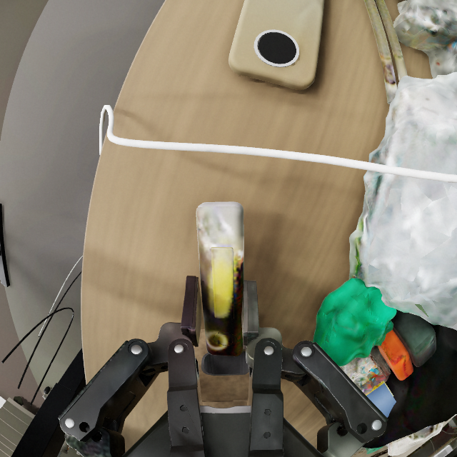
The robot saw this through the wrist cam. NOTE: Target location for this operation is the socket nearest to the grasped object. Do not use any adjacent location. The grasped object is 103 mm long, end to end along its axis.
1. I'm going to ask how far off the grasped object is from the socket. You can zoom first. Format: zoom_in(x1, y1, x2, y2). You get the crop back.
zoom_in(120, 230, 310, 420)
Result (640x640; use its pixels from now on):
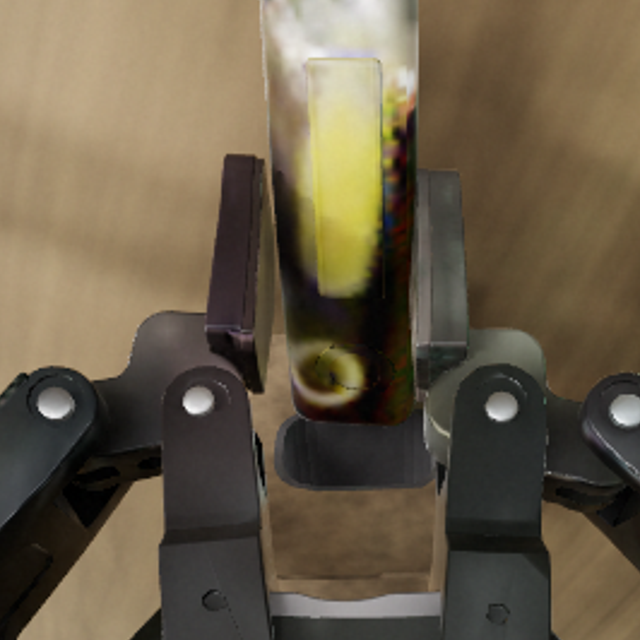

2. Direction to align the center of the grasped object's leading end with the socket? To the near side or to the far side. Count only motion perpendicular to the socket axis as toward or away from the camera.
near side

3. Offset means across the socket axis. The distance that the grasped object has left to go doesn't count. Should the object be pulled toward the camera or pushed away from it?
pulled

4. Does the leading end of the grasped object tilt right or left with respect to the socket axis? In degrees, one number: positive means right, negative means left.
-0.7

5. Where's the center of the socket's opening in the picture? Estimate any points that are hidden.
(359,448)

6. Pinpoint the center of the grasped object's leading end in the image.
(355,410)

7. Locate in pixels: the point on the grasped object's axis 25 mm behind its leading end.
(351,319)

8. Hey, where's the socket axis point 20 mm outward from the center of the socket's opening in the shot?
(355,378)

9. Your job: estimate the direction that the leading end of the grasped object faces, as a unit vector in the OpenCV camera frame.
[0.02, 0.97, 0.23]

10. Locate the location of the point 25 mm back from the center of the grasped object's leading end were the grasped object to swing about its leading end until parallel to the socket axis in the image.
(349,320)

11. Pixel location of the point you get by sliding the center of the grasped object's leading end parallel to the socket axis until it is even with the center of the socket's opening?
(355,417)
